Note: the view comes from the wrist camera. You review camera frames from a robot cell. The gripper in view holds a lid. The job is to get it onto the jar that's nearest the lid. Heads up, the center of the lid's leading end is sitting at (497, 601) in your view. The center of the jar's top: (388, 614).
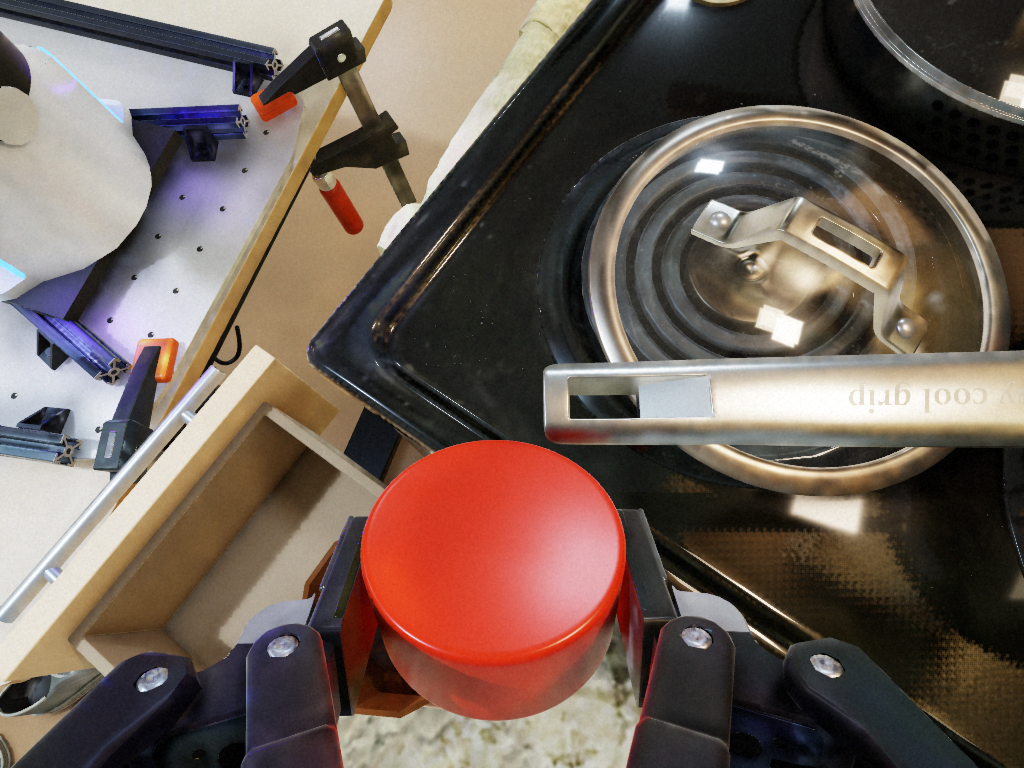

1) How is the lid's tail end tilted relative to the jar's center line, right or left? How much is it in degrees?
3° right
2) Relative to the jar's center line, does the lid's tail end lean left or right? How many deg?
3° right
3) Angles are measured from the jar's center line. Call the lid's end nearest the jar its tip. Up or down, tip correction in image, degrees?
Up 28°
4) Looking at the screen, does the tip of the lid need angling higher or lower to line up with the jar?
Higher
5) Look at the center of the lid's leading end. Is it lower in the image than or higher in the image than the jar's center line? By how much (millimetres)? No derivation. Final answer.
3.5 mm higher
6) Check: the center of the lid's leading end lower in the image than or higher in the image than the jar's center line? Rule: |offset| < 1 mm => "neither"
Higher
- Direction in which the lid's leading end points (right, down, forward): [0.01, 0.73, 0.68]
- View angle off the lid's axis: 28°
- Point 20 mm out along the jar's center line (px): (365, 617)
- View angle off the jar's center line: 15°
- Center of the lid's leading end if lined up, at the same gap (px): (371, 616)
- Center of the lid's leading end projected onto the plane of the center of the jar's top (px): (503, 600)
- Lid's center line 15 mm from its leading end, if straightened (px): (490, 602)
